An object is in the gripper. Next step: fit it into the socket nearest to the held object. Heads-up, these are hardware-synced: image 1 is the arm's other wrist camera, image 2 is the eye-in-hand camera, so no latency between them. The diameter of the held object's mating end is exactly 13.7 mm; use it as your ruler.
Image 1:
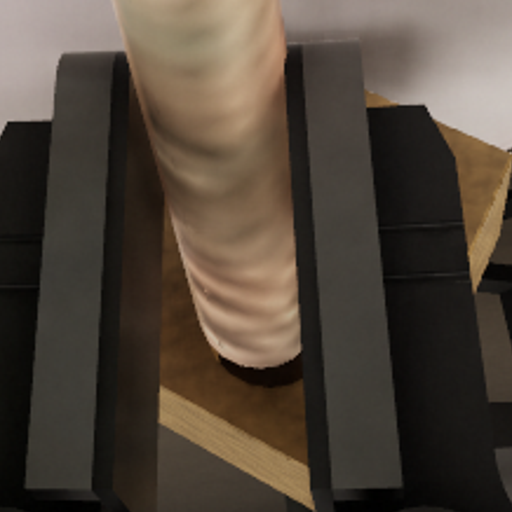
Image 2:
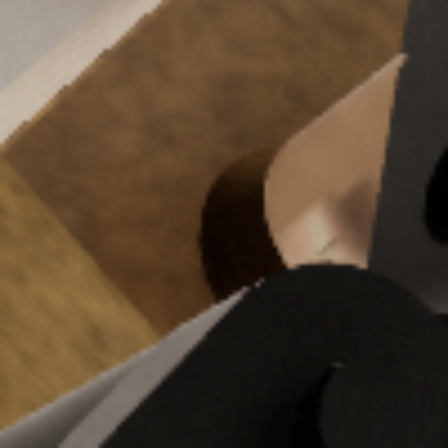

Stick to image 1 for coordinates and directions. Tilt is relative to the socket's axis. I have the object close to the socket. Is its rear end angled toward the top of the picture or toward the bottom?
Top
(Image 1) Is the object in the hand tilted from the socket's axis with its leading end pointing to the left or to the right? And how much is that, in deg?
0.0°
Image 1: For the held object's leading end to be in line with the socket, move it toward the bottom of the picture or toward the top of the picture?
Up
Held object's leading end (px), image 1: x=259, y=310
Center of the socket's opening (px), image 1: x=269, y=319
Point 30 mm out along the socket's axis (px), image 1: x=247, y=240
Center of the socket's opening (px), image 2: x=291, y=250
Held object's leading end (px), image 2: x=340, y=227
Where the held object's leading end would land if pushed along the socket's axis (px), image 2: x=282, y=256
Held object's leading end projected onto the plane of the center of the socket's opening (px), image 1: x=264, y=325
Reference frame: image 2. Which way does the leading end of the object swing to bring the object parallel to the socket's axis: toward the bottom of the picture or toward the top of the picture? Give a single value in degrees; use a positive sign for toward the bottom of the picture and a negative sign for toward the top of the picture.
-7.0
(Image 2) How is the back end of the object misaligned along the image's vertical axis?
Tilted up
